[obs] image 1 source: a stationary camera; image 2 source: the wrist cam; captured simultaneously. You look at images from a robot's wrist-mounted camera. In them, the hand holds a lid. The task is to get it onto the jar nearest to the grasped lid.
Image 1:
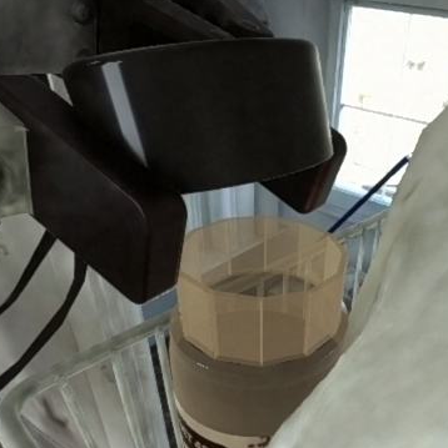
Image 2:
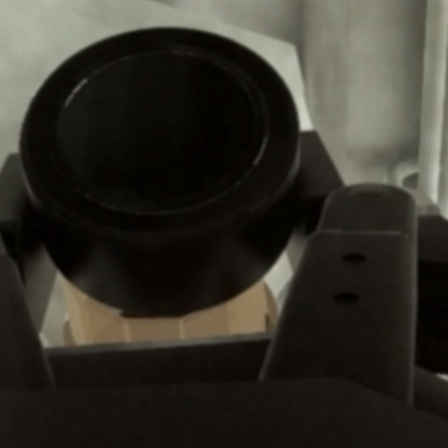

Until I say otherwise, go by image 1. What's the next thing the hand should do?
Tilt the lid's tail end 12° to the right and 11° nearer to the camera, pivoting on its bottom. Shift the lid 7 mm to the right and 3 mm nearer to the camera. Then slide it straight on.

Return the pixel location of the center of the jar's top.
(262, 250)

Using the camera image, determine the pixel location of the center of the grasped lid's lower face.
(226, 168)

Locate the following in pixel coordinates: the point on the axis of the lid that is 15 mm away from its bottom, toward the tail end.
(205, 88)

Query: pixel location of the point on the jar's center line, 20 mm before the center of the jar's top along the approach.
(262, 162)

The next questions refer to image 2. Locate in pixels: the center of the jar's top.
(161, 249)

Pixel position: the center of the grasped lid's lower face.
(167, 199)

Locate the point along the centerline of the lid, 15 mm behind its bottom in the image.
(160, 143)

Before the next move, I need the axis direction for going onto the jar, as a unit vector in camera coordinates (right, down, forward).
[0.09, 0.88, 0.47]

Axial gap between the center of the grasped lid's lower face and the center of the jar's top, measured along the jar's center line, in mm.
17 mm

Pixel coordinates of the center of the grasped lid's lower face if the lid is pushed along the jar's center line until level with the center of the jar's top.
(175, 276)

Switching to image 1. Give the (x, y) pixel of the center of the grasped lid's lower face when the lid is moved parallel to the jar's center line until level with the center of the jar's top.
(230, 243)

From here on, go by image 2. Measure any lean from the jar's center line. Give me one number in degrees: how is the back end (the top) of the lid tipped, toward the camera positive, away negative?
+16°

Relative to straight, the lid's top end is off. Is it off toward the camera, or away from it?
toward
